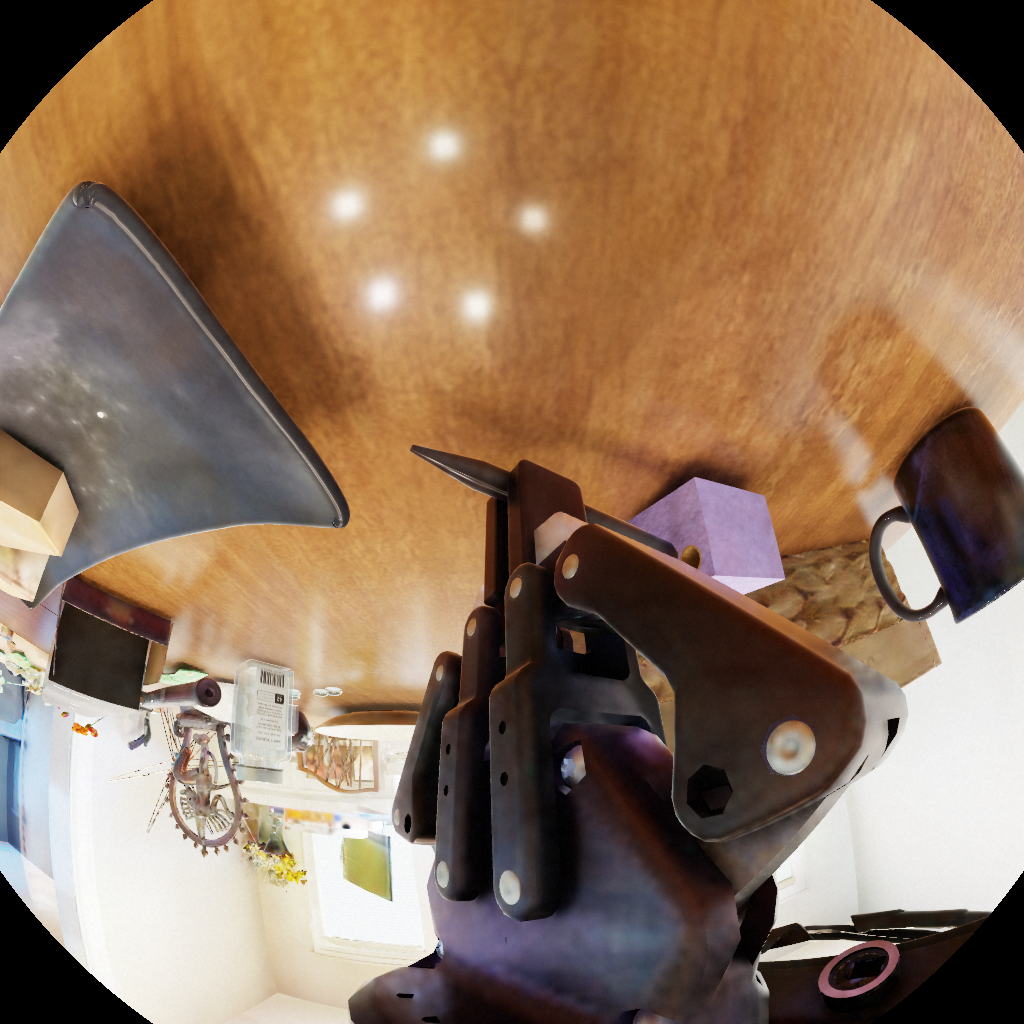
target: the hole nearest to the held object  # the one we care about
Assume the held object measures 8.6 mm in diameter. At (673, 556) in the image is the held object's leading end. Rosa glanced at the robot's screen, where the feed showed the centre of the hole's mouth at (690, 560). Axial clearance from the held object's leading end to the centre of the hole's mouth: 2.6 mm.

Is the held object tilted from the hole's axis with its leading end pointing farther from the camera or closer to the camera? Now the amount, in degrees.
Farther, 3°
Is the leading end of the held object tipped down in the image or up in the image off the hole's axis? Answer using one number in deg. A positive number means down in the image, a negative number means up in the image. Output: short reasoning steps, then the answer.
Leading end at (673, 556)
50 mm back along its center line: (567, 511)
If it were straight, that would be at (556, 544)
The difference has a component of 33.3 px up in the image
At about 3.21 px/mm, that's 33.3 / 3.21 = 10.4 mm
Its back end leans asin(10.4 / 50) = 12° that way, so its leading end points down in the image
So: 12
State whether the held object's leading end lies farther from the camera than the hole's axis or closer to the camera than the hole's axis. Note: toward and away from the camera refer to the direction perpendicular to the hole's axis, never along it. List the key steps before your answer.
Leading end at (673, 556), hole at (690, 560)
Gap along the axis ≈ 2.6 mm
Pushed straight in, it lands at (678, 556)
Its miss has a component of 12.8 px farther from the camera
Scale that way ≈ 1.86 px/mm
Offset = 12.8 / 1.86 = 6.9 mm
So: Farther
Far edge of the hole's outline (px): (681, 559)
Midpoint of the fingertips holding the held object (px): (533, 492)
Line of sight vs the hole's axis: 44°
